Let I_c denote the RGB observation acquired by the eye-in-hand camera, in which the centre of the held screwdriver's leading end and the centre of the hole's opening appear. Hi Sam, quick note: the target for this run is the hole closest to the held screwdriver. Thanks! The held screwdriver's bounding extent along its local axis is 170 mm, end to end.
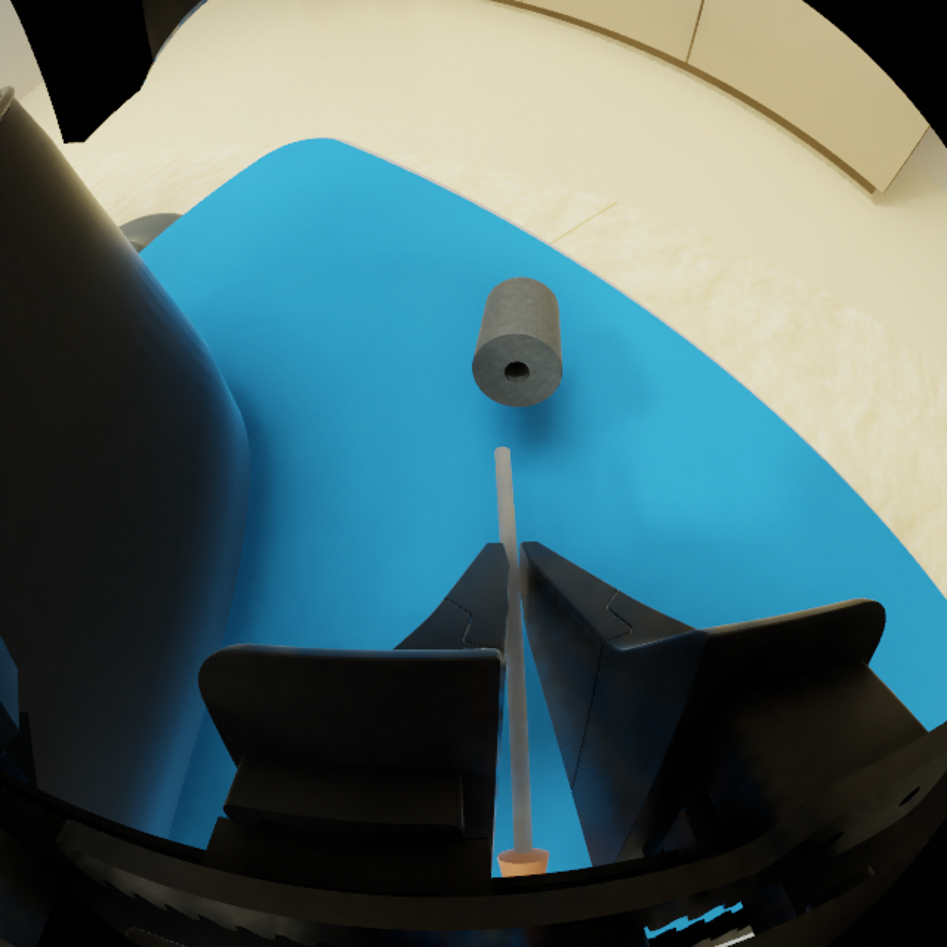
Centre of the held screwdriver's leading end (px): (501, 449)
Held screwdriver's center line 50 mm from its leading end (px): (513, 636)
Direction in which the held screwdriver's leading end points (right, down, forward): [-0.03, -0.89, 0.44]
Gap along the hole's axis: 25.3 mm
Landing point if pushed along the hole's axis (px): (508, 393)
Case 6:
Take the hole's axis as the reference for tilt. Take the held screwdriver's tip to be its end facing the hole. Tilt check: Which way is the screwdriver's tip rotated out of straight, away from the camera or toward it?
The tip is rotated 17° toward the camera.
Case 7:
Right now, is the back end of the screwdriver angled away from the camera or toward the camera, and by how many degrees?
Away from the camera, 17 degrees
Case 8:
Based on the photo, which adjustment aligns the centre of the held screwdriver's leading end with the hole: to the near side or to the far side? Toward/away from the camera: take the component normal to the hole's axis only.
Near side
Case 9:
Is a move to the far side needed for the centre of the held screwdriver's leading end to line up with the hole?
No
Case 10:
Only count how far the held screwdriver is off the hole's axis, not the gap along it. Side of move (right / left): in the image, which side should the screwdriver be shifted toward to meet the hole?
Right
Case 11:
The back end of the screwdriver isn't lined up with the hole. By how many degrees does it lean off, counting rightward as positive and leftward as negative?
+9°
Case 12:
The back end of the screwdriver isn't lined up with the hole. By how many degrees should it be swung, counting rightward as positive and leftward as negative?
-9°
